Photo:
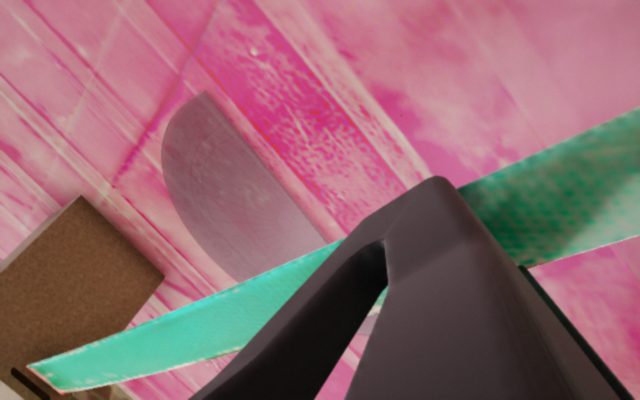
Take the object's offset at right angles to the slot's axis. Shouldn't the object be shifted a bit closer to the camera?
Yes
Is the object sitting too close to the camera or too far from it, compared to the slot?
Too far
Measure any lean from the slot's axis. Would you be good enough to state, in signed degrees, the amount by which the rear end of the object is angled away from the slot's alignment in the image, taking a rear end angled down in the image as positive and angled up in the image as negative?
-4°
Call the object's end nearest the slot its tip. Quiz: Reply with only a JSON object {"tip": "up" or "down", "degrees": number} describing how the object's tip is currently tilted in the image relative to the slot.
{"tip": "down", "degrees": 4}
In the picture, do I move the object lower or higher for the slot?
Move it lower in the picture.
